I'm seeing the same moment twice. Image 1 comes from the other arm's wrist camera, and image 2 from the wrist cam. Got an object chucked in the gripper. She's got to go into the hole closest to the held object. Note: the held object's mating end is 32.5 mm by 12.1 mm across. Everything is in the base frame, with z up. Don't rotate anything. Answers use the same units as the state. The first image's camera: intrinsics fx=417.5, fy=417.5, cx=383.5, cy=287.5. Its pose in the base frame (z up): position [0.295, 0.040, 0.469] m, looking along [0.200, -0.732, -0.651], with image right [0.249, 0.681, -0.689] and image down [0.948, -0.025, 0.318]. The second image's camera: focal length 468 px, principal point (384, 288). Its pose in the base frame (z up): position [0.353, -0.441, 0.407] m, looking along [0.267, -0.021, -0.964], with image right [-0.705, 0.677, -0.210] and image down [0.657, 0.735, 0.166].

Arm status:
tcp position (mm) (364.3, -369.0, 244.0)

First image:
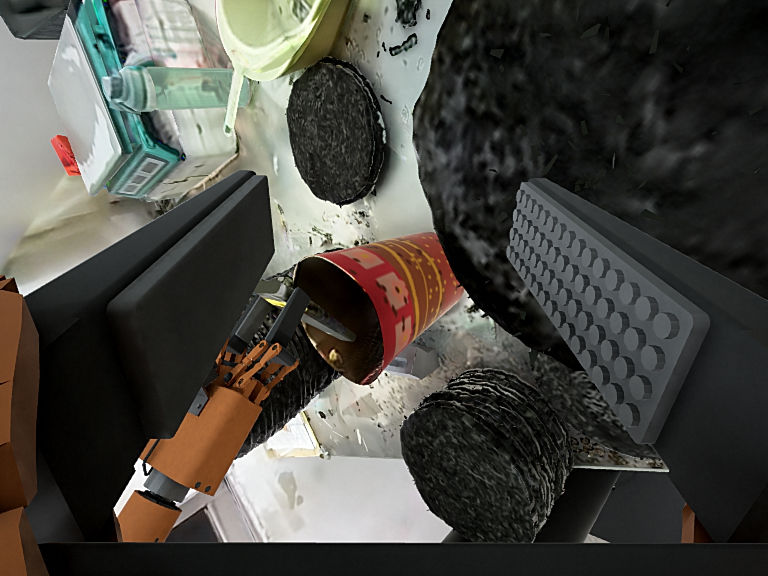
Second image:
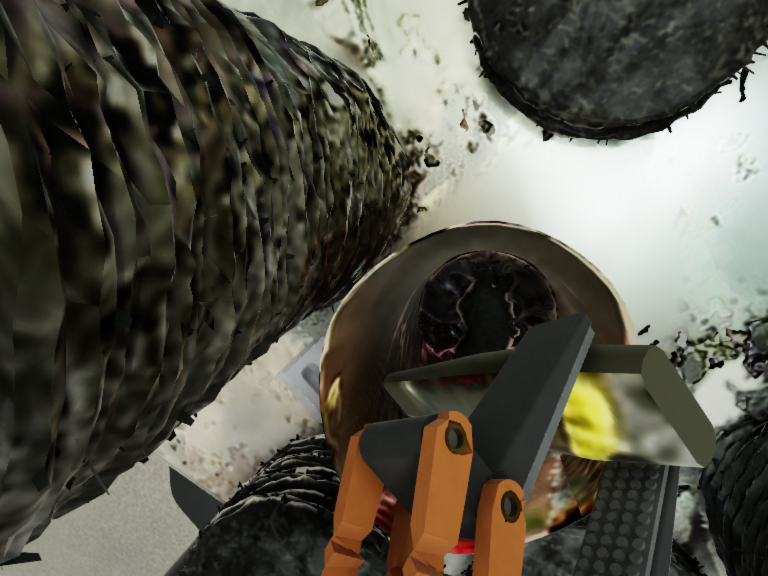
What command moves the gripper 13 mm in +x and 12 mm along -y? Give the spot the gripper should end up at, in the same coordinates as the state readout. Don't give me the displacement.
(377.3, -381.0, 244.0)
